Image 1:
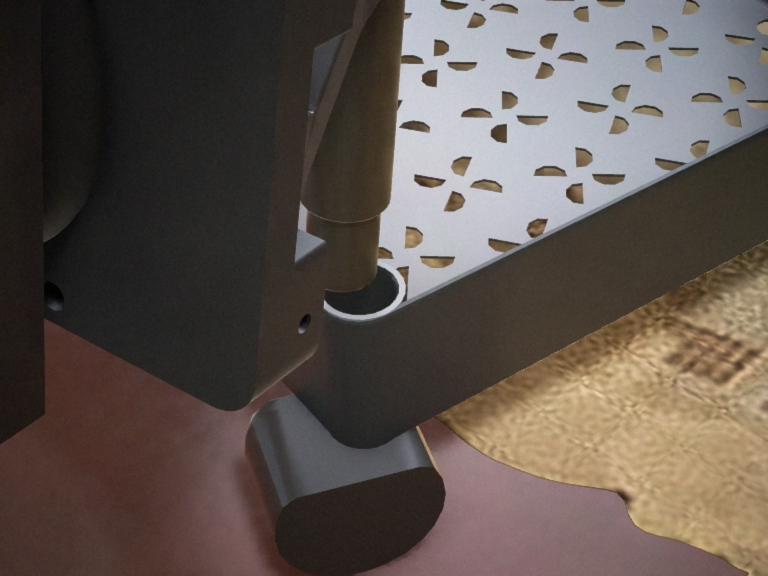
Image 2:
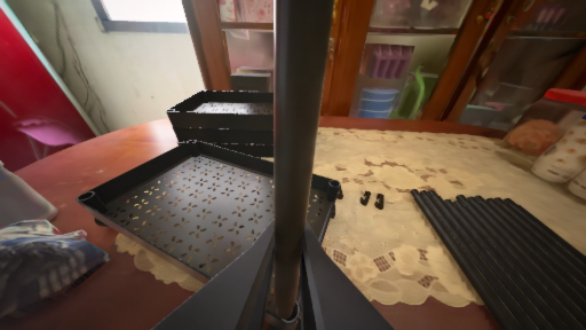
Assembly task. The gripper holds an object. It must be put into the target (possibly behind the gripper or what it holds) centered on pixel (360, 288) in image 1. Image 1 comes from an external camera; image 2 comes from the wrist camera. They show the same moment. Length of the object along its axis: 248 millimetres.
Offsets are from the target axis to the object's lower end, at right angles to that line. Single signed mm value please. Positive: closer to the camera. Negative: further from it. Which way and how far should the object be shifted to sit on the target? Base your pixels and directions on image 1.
1
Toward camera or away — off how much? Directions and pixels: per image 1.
1 mm away from the camera.
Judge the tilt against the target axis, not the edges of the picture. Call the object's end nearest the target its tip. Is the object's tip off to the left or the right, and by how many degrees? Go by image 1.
The left, 4°
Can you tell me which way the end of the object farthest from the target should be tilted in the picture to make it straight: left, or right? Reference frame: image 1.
Left
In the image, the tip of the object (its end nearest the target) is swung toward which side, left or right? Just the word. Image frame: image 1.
left
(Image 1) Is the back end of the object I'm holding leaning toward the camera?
No.
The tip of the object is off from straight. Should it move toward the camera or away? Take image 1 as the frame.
away
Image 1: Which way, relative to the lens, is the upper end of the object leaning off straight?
Away from the lens
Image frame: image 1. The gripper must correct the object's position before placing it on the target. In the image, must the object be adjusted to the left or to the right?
To the right
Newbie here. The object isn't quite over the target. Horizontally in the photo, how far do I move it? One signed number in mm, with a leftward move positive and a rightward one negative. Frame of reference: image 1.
-4 mm
